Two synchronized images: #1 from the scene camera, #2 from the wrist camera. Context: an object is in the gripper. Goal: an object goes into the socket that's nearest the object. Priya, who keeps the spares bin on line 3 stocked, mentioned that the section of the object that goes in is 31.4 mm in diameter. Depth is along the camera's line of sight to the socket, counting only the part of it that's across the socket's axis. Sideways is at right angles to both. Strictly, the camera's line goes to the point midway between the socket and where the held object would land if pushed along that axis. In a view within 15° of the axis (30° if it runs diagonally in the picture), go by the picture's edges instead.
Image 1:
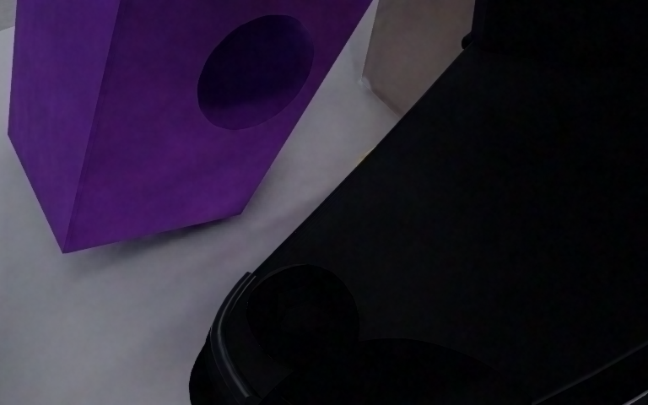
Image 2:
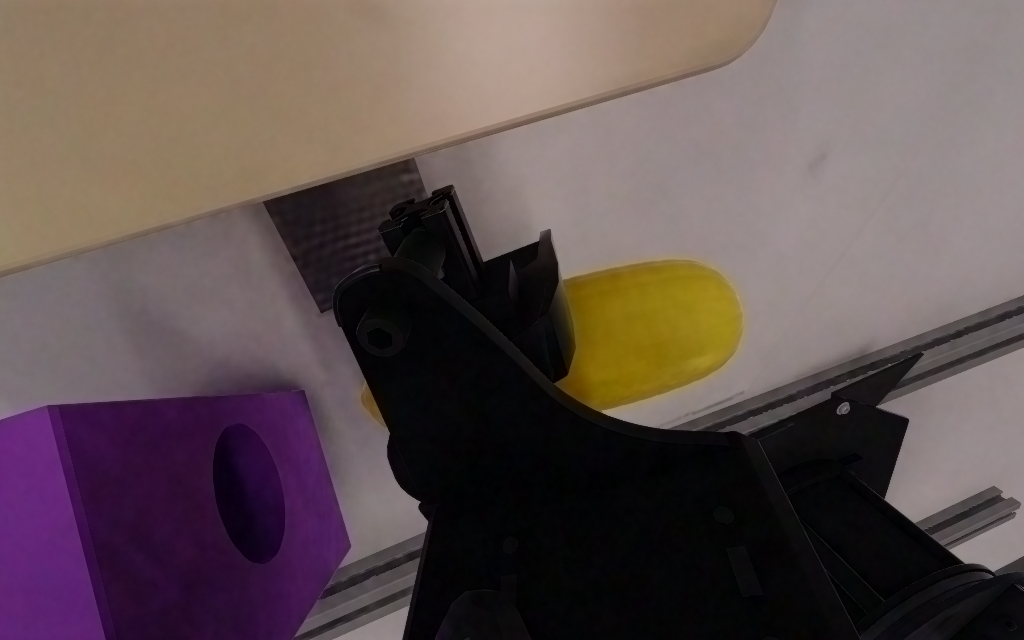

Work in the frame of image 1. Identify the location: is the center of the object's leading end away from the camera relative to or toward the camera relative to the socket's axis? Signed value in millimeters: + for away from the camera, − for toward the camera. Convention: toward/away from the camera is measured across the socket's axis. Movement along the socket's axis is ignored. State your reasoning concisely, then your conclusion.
Image 1: leading end at [360, 160], socket at [259, 78]
Image 2: leading end at [362, 400], socket at [253, 490]
Let g be the gap along the axis, d the offset away from image 1's camera, and s the offset to the right in image 1
s ≈ 5.6 mm
In image 1 it looks 31.0 mm out along the axis: 0.77 g + 0.63 d - 0.02 s = 31.0
In image 2 it looks -12.3 mm across the axis (down is positive): -0.92 d - 0.4 s = -12.3
Solving: g = 31.5 mm, d = 10.9 mm
Answer: 10.9

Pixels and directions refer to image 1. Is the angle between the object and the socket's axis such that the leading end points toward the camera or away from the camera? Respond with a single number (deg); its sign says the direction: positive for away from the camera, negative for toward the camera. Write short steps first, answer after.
If it were straight, the object would be seen about 70° from end-on
It's seen about 59° from end-on
Its tail end leans 70 - 59 = 11° toward the camera, so its leading end points away from the camera
Answer: 11

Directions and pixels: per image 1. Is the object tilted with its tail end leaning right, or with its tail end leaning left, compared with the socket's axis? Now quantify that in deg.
13° right

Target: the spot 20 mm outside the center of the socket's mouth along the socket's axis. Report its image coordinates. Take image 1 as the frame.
[304, 130]

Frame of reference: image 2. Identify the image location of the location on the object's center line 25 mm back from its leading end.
[451, 377]

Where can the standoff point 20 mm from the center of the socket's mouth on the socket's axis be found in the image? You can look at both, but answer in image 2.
[333, 461]

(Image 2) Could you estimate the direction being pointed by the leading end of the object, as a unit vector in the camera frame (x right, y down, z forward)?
[-0.95, 0.26, 0.16]

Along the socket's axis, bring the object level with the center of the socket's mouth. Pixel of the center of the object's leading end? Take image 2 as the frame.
[239, 442]

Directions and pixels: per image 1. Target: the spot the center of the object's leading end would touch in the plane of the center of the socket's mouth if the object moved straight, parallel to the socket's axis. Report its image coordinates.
[292, 83]
